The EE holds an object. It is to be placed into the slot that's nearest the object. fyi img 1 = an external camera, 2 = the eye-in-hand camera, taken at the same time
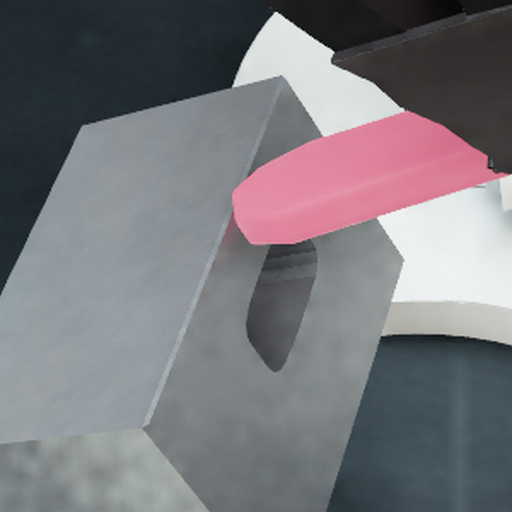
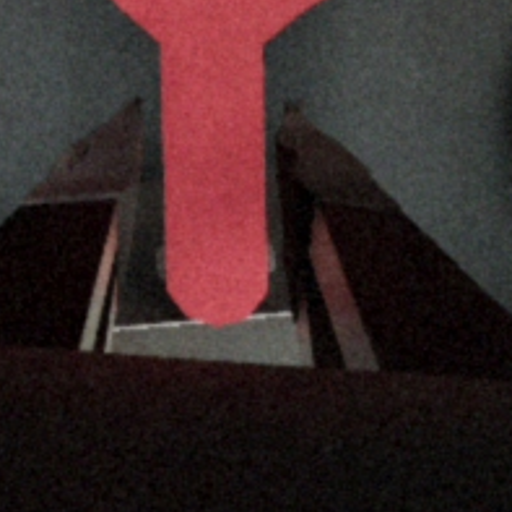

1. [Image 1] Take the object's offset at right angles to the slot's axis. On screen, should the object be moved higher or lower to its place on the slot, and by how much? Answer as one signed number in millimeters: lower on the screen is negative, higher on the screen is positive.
-12.0 mm
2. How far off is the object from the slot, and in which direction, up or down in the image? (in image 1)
12.0 mm up
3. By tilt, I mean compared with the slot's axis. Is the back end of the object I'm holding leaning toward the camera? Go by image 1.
Yes.
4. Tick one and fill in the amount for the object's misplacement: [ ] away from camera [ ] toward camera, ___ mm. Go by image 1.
Toward camera, 7.8 mm
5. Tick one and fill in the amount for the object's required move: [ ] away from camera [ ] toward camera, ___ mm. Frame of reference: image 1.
Away from camera, 7.8 mm
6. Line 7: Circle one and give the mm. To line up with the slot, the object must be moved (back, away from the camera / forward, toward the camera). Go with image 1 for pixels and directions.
Back, away from the camera, 7.8 mm
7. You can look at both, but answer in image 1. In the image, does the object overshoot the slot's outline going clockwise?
Yes.
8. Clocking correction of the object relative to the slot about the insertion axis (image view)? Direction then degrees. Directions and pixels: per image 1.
CCW 9 deg
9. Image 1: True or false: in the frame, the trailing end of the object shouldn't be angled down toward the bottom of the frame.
False
